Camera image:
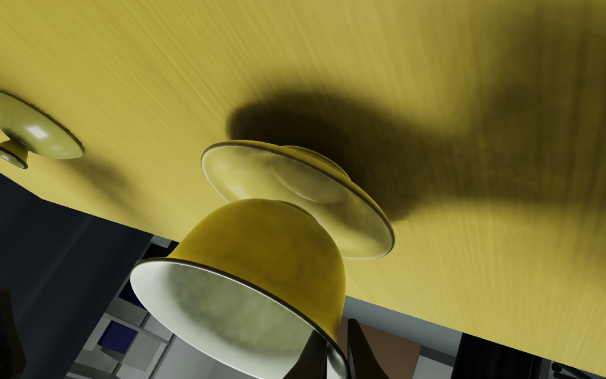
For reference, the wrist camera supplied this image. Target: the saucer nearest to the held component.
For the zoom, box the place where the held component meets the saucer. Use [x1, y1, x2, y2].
[70, 69, 380, 379]
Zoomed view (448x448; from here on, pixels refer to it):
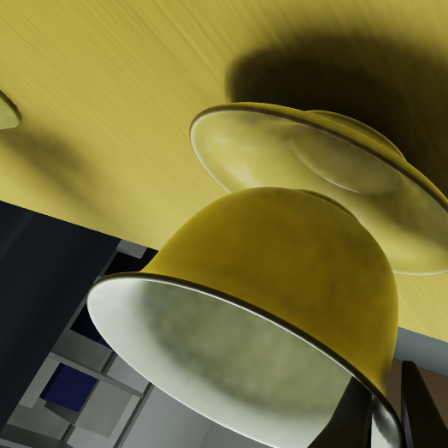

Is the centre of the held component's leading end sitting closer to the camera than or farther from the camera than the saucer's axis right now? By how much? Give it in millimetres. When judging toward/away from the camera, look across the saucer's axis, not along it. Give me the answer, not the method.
4.3 mm farther

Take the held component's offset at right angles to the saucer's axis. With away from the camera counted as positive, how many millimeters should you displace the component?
-4.3 mm

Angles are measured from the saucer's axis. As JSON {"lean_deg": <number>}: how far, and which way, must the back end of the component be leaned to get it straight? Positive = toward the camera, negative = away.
{"lean_deg": -15}

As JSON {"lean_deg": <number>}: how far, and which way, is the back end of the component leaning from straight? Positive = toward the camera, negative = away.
{"lean_deg": 15}

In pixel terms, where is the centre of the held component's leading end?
(317, 224)

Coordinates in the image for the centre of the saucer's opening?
(322, 203)

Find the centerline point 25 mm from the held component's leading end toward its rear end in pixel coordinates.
(286, 287)

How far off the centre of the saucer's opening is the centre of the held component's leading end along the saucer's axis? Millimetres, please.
5.6 mm

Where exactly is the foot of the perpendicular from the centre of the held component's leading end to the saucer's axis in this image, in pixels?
(315, 218)

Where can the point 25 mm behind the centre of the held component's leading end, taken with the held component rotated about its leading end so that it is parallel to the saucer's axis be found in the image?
(283, 294)

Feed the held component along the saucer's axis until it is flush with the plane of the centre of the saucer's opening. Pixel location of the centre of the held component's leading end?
(324, 209)
